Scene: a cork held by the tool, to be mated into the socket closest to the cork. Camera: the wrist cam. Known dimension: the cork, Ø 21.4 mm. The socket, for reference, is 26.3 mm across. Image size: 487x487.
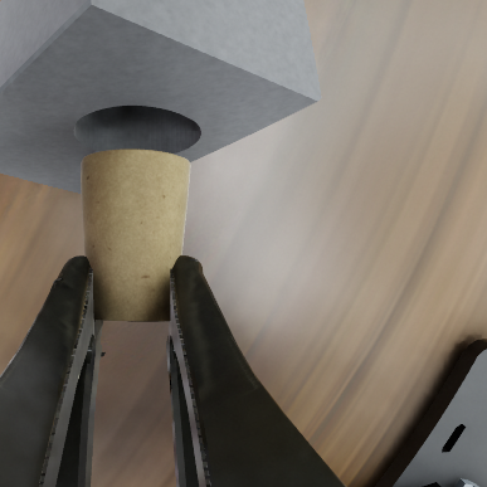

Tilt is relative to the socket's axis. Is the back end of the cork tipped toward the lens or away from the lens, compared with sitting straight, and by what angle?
Away from the lens, 6°

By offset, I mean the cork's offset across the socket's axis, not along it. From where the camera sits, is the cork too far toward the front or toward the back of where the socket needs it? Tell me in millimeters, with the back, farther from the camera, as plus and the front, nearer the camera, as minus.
-3 mm
